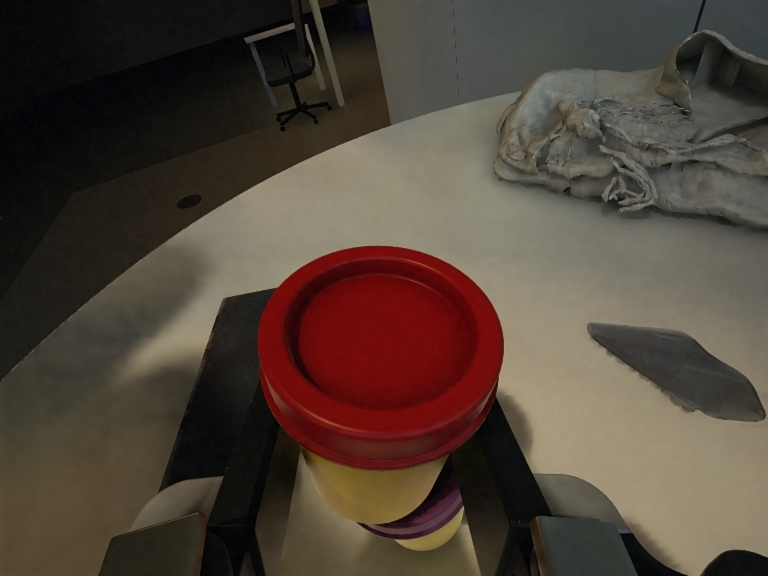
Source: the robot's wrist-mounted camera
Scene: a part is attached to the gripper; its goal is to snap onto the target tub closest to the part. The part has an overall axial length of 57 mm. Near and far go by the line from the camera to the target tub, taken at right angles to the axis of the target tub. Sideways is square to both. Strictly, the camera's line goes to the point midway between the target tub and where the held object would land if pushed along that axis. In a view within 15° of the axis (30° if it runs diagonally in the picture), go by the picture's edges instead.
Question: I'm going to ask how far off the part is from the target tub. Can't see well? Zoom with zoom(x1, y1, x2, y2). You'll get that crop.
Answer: zoom(160, 176, 560, 576)
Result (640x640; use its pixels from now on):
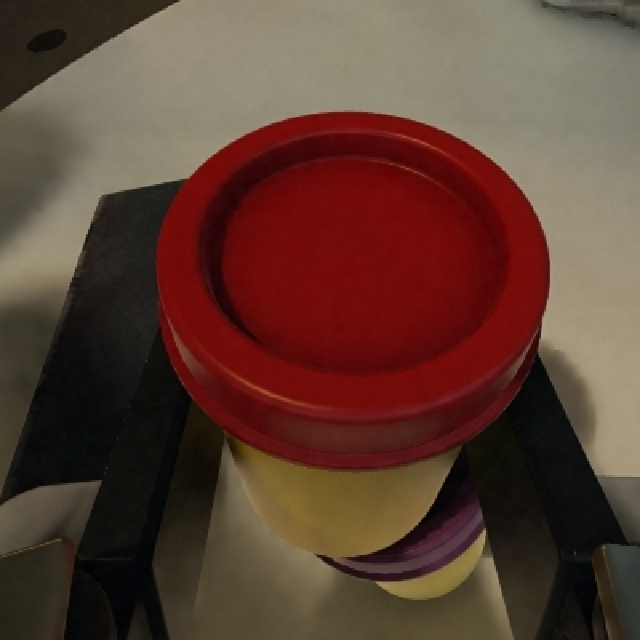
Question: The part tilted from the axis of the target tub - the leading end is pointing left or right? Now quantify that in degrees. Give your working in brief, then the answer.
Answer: Leading end at [342, 440]
50 mm back along its center line: [353, 266]
If it were straight, that would be at [251, 265]
The difference has a component of 91.9 px right
At about 8.62 px/mm, that's 91.9 / 8.62 = 10.7 mm
Its upper end leans asin(10.7 / 50) = 12° that way, so its leading end points left
Final answer: 12° left
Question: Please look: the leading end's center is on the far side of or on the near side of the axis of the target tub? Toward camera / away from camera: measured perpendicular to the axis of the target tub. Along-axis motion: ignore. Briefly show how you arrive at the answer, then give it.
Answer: Leading end at [342, 440], target tub at [380, 428]
Gap along the axis ≈ 16.0 mm
Pushed straight on, it lands at [360, 474]
Its miss has a component of 30.8 px to the near side
Scale that way ≈ 5.0 px/mm
Offset = 30.8 / 5.0 = 6.2 mm
Final answer: Near side
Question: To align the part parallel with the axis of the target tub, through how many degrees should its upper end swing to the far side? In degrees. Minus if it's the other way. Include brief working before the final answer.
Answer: Leading end at [342, 440]
50 mm back along its center line: [353, 266]
If it were straight, that would be at [251, 265]
The difference has a component of 36.6 px to the near side
At about 6.42 px/mm, that's 36.6 / 6.42 = 5.7 mm
Its upper end leans asin(5.7 / 50) = 7° that way, so its leading end points to the far side
Final answer: 7
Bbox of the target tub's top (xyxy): [268, 327, 500, 562]
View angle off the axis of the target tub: 25°
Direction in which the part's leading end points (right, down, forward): [-0.04, 0.71, 0.70]
